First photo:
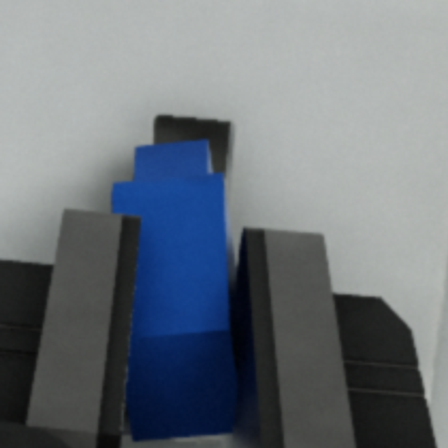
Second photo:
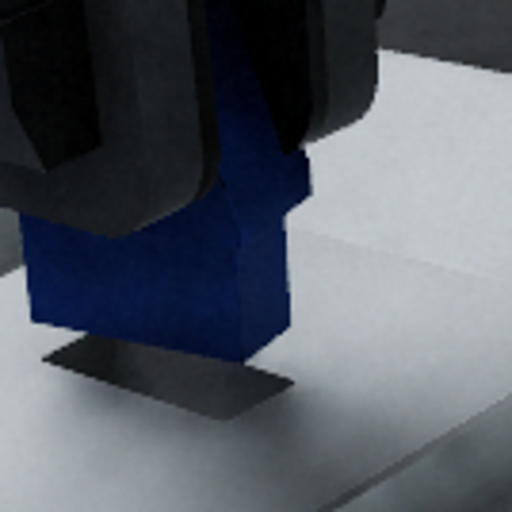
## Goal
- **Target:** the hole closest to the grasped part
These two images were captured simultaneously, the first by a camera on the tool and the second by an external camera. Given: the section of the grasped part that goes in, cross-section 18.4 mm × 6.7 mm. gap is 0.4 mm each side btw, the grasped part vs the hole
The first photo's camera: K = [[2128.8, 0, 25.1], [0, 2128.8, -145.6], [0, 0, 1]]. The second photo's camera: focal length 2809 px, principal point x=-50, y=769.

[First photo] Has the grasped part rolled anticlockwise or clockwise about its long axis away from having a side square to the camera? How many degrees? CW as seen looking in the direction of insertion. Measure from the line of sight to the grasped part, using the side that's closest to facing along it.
anticlockwise, 8 degrees

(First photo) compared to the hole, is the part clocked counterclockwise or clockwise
counterclockwise

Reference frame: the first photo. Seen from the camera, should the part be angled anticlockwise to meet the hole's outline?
No

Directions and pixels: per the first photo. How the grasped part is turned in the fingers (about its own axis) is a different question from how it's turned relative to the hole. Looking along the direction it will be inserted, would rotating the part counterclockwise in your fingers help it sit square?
No

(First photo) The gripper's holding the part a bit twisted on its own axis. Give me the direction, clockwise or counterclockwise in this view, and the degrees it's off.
Counterclockwise, 12°

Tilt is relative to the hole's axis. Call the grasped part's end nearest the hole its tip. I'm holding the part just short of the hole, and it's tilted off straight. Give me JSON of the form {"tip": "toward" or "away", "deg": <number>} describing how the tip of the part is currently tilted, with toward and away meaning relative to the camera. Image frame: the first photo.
{"tip": "toward", "deg": 2}

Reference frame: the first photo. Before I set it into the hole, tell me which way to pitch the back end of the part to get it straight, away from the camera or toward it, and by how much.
Toward the camera by 2°

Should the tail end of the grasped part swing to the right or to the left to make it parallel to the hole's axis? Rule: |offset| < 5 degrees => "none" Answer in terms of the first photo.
none

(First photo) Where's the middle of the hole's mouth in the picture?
x=187, y=213

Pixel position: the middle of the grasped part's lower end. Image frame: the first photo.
x=184, y=232

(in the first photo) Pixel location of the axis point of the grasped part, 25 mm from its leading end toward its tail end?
x=180, y=381

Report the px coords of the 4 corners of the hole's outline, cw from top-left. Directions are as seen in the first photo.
x=153, y=117, x=233, y=123, x=220, y=306, x=142, y=300

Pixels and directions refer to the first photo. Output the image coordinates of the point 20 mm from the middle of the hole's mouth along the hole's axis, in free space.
x=182, y=320

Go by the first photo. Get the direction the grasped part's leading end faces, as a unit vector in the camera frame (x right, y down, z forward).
[0.08, -0.32, 0.94]

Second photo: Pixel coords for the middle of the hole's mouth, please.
x=165, y=368

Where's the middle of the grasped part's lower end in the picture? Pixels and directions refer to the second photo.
x=159, y=323

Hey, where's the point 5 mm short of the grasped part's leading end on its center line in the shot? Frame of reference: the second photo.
x=153, y=259

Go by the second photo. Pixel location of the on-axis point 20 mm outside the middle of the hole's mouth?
x=135, y=105

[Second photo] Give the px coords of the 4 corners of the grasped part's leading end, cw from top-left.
x=29, y=321, x=81, y=285, x=292, y=325, x=242, y=364

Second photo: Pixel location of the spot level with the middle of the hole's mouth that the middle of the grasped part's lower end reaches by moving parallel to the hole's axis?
x=164, y=370

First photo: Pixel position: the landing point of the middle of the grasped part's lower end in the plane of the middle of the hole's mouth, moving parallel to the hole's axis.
x=184, y=213

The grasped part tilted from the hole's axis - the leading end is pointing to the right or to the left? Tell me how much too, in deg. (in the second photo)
left, 1 degree
